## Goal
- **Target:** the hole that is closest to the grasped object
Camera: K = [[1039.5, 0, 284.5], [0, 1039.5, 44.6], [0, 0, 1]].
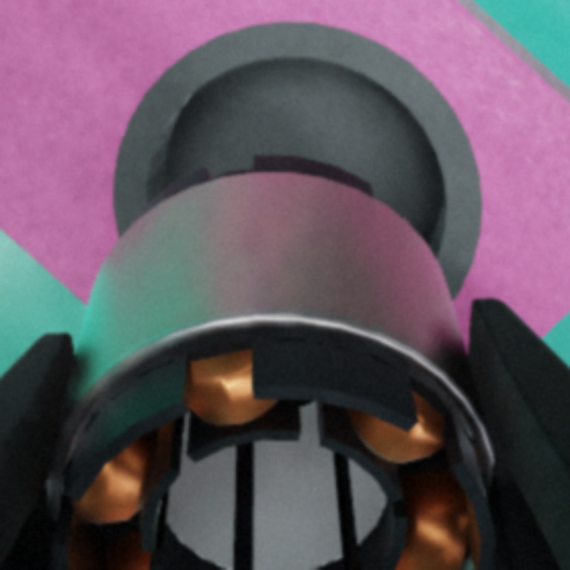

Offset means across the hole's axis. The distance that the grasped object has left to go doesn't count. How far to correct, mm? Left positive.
1 mm
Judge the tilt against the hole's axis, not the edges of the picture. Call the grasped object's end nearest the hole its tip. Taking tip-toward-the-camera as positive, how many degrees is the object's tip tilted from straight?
10 degrees
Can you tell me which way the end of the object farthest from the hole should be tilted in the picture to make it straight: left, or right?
Left
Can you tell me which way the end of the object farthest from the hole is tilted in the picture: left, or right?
Right
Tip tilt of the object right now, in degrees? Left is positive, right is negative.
+11°
